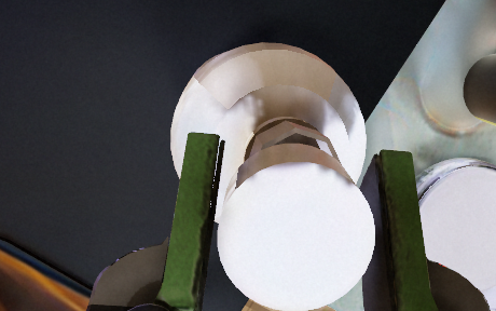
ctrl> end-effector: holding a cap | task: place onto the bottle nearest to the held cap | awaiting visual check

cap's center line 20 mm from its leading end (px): (297,241)
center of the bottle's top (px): (297,175)
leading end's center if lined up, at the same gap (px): (315,195)
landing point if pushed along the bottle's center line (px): (276,186)
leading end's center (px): (290,208)
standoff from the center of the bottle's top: 22.1 mm
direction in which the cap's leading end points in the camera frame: [-0.05, -0.18, 0.98]
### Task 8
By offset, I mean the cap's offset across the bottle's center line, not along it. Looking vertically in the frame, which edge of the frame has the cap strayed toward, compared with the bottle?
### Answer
The bottom edge
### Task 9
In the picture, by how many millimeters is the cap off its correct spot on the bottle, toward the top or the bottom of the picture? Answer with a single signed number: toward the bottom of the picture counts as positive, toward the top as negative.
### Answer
+3.1 mm
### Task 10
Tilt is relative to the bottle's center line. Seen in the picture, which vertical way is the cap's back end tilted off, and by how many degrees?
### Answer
Down, 2.1°
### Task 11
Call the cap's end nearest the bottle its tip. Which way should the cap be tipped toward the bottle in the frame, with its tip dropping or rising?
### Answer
dropping
